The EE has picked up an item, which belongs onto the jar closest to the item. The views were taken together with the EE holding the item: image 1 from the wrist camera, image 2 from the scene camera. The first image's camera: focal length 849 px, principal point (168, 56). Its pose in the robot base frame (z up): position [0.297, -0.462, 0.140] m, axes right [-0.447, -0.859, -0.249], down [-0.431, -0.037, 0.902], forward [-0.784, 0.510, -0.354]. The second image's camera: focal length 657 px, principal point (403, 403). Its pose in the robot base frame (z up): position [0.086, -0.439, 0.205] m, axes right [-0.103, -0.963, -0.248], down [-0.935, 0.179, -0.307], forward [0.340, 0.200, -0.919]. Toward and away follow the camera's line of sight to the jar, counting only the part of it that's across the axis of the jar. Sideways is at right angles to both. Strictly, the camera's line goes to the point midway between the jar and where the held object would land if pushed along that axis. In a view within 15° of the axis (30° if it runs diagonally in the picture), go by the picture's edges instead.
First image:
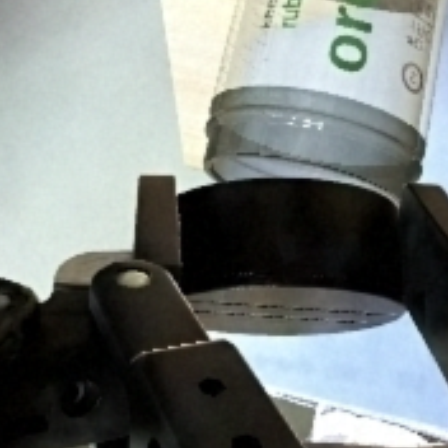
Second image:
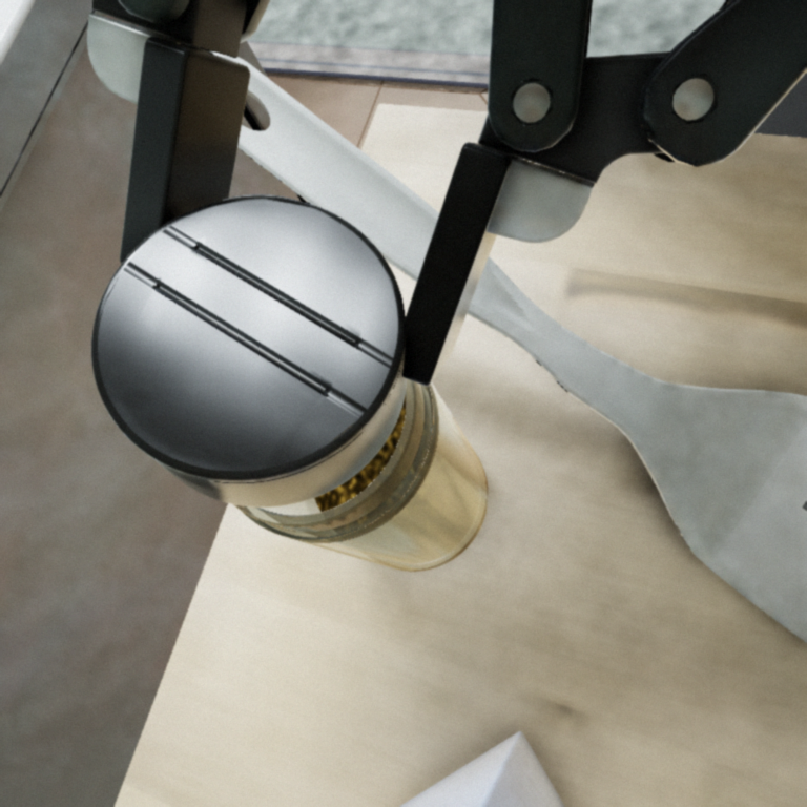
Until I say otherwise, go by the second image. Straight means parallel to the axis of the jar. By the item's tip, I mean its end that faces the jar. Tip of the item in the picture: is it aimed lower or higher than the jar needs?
lower
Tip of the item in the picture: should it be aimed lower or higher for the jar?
higher
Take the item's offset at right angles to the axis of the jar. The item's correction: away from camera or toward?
Toward the camera.
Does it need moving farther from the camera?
No.
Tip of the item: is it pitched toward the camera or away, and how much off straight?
Away, 10.4°
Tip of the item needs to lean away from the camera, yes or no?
No
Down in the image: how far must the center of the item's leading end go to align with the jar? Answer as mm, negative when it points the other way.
1.7
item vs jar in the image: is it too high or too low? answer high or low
high
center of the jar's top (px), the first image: (302, 190)
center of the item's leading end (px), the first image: (275, 217)
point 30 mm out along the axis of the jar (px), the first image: (273, 334)
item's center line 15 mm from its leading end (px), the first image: (278, 290)
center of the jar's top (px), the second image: (303, 409)
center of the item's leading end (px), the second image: (272, 373)
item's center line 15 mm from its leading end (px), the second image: (254, 338)
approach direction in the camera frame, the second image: [0.25, 0.31, 0.92]
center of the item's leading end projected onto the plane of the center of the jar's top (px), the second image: (289, 387)
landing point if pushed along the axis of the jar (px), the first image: (283, 182)
